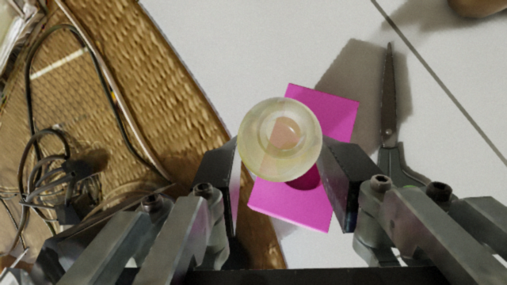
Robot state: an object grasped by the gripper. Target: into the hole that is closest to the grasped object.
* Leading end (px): (272, 148)
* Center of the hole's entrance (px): (303, 162)
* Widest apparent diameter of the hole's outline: 56 px
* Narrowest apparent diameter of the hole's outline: 52 px
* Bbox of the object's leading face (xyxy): [248, 123, 297, 173]
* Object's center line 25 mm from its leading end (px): (274, 145)
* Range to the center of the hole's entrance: 17.5 cm
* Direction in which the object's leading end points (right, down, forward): [0.04, 0.08, 1.00]
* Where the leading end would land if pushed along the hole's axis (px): (272, 150)

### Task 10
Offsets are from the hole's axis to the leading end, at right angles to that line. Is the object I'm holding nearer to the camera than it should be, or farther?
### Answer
It's farther than it should be.

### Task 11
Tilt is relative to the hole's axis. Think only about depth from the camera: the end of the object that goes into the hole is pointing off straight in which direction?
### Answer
Away from the camera

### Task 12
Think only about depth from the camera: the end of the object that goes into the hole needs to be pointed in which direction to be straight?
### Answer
Toward the camera

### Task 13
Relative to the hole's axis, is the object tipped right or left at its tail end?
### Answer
Right

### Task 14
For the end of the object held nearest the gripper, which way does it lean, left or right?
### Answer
right
